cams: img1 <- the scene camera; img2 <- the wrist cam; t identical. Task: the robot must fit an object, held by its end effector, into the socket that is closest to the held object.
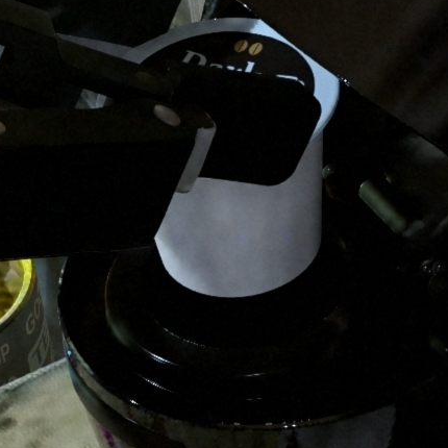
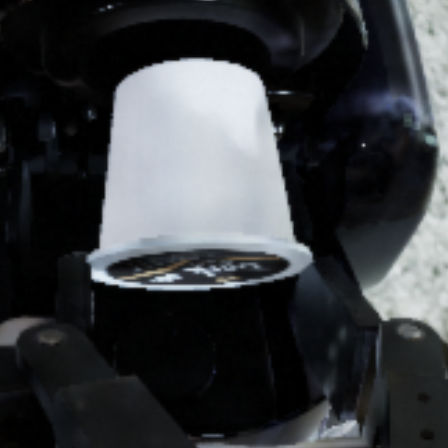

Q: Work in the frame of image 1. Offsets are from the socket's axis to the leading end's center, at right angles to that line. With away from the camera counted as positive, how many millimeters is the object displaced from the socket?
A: 3.9 mm
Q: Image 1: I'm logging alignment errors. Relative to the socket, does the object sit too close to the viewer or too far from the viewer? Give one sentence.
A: It sits too far from the viewer.
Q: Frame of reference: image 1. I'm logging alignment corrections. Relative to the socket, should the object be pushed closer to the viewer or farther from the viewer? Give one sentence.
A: It should be pushed closer to the viewer.
